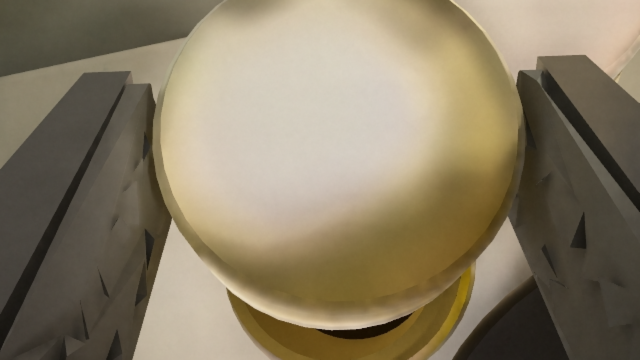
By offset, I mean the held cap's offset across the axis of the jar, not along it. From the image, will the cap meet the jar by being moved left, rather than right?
Yes
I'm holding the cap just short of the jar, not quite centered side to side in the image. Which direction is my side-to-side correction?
Leftward.
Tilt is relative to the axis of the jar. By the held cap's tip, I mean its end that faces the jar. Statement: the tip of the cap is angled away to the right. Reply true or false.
false
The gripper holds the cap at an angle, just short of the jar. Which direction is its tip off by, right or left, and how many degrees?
Left, 8 degrees
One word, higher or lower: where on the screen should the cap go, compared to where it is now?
lower
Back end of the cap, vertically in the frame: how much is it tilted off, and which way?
9°, up
